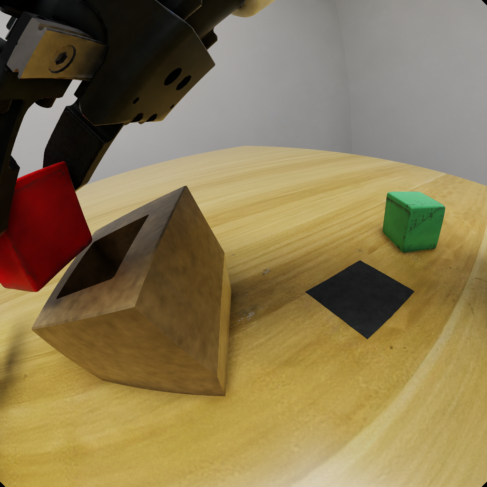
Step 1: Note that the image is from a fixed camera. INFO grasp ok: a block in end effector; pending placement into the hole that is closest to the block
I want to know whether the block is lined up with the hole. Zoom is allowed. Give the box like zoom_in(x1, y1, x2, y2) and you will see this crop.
zoom_in(0, 120, 260, 380)
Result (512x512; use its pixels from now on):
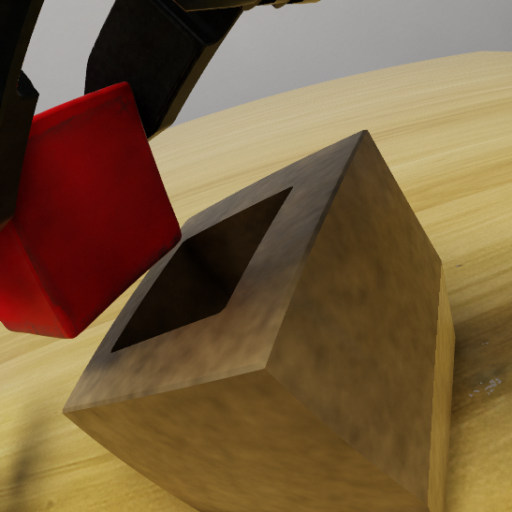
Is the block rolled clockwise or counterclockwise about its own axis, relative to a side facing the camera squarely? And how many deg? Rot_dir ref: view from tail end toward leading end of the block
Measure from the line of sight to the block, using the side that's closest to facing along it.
Counterclockwise, 28°
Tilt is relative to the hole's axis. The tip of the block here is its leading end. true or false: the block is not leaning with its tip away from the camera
false
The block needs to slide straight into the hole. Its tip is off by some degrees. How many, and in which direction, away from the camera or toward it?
6 degrees, away from the camera.
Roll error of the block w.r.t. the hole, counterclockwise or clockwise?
Clockwise
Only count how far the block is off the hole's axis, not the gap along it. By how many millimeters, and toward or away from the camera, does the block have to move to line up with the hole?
18.4 mm toward the camera.
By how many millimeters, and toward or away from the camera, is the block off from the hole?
18.4 mm away from the camera.
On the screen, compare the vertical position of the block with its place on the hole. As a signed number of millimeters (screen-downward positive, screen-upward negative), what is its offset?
+22.6 mm
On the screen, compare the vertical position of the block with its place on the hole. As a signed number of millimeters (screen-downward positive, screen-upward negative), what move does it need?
-22.6 mm
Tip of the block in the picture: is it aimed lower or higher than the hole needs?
lower
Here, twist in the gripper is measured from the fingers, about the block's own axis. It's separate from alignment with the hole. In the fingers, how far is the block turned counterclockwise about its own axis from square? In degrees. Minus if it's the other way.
-5
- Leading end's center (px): (90, 286)
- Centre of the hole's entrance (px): (197, 267)
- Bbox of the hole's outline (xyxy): [108, 184, 294, 354]
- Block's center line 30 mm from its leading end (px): (38, 170)
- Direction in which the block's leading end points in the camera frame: [0.16, 0.87, 0.47]
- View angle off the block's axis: 75°
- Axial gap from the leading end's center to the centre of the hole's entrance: 11.1 mm
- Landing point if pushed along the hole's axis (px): (119, 319)
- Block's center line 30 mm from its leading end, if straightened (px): (14, 188)
